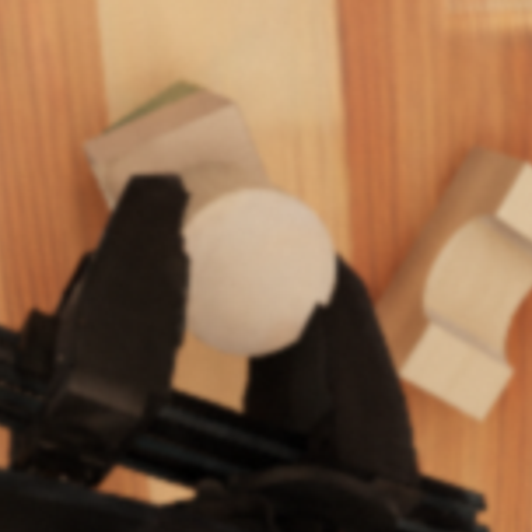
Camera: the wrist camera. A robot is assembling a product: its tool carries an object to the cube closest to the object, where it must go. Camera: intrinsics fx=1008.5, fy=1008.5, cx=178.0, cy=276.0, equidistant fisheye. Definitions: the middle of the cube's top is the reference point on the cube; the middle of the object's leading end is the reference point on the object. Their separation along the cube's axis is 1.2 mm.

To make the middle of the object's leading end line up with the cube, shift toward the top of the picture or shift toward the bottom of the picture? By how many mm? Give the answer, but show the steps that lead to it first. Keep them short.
Leading end at (212, 233), cube at (198, 204)
Gap along the axis ≈ 1.2 mm
Pushed straight on, it lands at (211, 232)
Its miss has a component of 28.9 px toward the bottom of the picture
Scale that way ≈ 5.19 px/mm
Offset = 28.9 / 5.19 = 5.6 mm
So: 5.6 mm up
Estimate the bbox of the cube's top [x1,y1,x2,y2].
[95, 100, 295, 305]
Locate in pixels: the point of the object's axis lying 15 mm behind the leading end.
(232, 252)
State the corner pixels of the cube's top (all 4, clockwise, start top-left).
(95, 164), (238, 100), (295, 241), (159, 305)
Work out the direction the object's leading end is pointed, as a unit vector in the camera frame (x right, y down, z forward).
[-0.19, -0.26, 0.95]
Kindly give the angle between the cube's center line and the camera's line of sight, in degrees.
16
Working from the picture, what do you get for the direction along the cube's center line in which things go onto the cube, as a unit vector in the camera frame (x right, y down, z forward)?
[-0.18, -0.26, 0.95]
